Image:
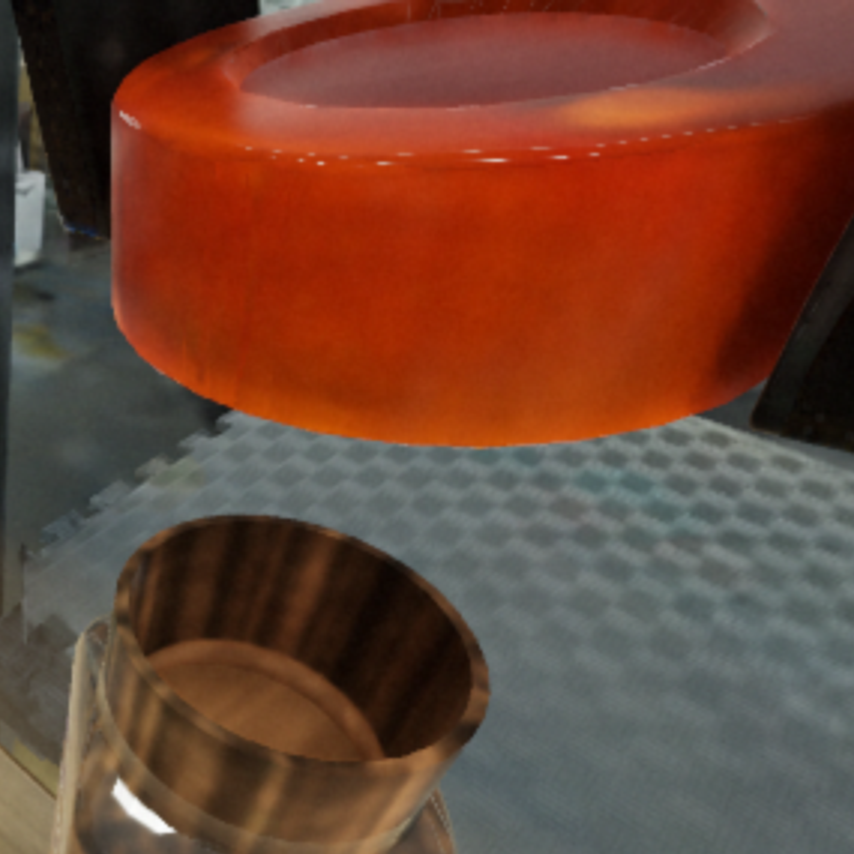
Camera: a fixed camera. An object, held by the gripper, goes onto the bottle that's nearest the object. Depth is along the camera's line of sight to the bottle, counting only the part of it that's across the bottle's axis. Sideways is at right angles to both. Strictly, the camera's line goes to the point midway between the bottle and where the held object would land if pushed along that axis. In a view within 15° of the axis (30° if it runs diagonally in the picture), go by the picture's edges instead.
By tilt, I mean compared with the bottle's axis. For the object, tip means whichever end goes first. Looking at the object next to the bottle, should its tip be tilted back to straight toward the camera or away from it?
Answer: Its tip should be tilted back toward the camera.

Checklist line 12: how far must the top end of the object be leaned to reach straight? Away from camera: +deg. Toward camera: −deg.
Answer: 8°

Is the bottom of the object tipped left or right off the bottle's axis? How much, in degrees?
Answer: 6 degrees right

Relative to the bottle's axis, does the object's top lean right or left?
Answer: left

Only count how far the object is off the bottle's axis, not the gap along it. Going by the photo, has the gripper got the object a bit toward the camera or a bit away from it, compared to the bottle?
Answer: A bit away from the camera, 1.6 mm.

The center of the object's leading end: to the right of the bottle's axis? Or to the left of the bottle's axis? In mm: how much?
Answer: 1.5 mm left

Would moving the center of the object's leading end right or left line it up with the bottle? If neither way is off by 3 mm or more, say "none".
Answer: none
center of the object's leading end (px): (404, 274)
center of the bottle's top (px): (292, 621)
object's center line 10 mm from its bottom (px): (438, 131)
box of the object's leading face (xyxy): [112, 172, 805, 449]
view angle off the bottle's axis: 49 degrees
